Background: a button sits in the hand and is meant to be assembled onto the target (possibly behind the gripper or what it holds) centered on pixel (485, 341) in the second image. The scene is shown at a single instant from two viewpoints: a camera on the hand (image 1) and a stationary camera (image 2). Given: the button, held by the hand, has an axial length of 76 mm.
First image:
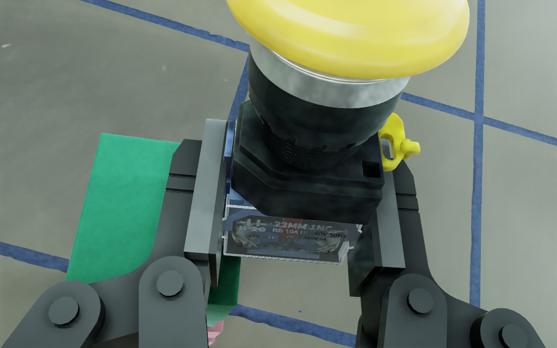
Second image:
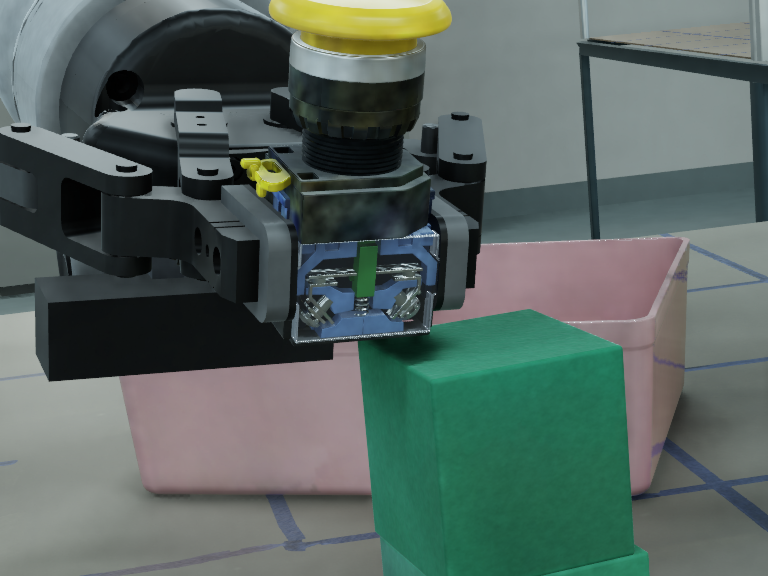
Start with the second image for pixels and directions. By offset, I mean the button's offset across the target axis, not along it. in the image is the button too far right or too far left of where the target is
too far left

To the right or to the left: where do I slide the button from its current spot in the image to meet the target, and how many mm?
To the right, 31.8 mm

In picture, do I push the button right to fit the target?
Yes

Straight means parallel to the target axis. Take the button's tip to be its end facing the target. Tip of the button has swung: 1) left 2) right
1

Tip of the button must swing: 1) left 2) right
2

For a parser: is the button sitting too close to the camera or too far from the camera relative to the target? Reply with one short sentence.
It is too close to the camera.

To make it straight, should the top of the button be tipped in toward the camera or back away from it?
It should be tipped 11 degrees back away from the camera.
